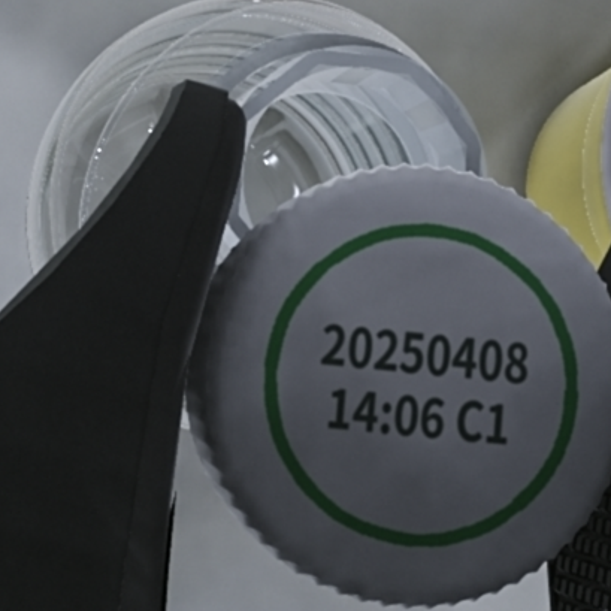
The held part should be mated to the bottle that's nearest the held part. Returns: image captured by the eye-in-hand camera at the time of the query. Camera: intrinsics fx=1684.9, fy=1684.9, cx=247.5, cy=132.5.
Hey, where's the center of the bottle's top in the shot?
(356, 179)
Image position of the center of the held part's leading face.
(384, 379)
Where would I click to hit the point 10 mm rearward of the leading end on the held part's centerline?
(410, 382)
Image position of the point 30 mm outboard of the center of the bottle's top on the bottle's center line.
(434, 154)
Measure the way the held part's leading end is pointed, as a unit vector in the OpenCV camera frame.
[-0.11, 0.12, 0.99]
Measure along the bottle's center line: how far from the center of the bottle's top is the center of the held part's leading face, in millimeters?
Unclear from nearly end-on: probably 11 to 27 mm. A look from the side would settle it.
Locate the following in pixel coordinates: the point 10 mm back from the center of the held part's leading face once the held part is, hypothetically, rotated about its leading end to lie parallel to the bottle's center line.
(413, 386)
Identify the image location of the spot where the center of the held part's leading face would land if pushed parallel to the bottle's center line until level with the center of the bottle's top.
(326, 364)
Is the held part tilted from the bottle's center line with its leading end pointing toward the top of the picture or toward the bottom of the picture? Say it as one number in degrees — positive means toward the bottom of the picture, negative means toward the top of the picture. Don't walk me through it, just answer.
2
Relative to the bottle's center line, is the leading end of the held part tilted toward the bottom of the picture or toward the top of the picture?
Down
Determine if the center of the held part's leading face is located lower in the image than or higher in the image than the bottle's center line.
Lower
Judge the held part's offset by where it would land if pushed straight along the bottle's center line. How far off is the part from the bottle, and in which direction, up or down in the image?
17.1 mm down
